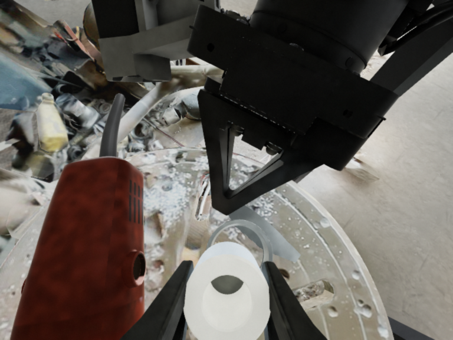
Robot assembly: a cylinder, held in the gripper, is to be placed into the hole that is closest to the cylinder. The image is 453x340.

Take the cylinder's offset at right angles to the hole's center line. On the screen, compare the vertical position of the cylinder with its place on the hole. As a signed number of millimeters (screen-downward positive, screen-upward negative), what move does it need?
-9.8 mm
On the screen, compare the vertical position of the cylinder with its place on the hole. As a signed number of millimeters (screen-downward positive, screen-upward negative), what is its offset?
+9.8 mm
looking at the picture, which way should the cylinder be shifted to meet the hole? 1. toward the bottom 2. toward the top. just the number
2
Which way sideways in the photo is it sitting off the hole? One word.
left
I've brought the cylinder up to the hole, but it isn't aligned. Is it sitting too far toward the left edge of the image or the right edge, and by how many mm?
The left edge, 6.9 mm
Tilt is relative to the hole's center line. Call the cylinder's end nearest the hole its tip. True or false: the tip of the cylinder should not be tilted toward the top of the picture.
True
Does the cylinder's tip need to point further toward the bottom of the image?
Yes
